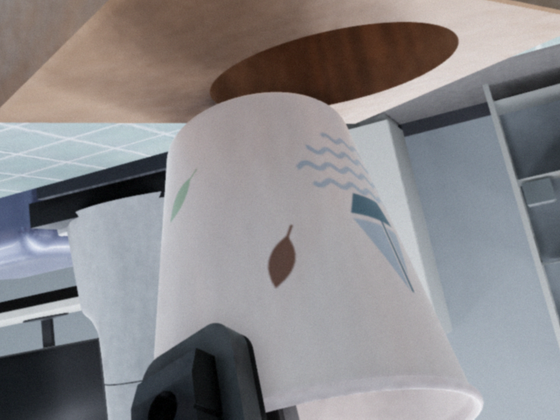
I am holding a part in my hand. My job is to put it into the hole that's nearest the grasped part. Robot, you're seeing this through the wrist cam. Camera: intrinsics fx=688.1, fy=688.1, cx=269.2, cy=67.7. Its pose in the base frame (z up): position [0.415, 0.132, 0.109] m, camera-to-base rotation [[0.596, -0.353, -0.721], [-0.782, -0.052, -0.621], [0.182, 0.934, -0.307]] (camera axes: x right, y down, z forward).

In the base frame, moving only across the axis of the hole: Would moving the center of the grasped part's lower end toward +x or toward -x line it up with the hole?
+x

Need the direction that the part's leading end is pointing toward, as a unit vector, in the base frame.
[-0.30, -0.23, -0.92]

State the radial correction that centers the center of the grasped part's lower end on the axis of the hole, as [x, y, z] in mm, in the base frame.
[29.3, -6.3, 0.0]

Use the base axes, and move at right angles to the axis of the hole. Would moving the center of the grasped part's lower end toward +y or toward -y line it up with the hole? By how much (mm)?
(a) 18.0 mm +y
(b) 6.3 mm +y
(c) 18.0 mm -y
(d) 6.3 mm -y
d

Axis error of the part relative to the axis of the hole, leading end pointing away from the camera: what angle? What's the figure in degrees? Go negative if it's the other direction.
+22

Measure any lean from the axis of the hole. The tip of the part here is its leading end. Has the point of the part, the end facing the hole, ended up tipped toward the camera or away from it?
Away from it

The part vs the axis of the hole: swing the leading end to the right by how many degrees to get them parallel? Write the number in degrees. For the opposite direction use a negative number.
+2

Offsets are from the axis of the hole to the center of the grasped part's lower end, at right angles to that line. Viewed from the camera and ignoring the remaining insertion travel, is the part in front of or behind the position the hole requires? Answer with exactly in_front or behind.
behind

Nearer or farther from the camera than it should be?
farther

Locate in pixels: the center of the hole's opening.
[333, 73]

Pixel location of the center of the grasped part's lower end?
[257, 146]

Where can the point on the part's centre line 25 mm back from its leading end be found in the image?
[272, 224]

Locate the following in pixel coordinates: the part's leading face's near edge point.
[240, 92]

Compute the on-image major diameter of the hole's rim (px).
254

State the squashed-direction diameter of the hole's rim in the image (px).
72

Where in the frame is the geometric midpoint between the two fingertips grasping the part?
[216, 393]

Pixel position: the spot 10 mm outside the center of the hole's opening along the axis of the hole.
[341, 109]

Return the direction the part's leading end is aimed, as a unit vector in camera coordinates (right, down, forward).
[-0.17, -0.75, 0.65]

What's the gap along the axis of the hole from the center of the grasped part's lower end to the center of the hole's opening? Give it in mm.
11.5 mm

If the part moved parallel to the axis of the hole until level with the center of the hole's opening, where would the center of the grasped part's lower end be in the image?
[250, 107]
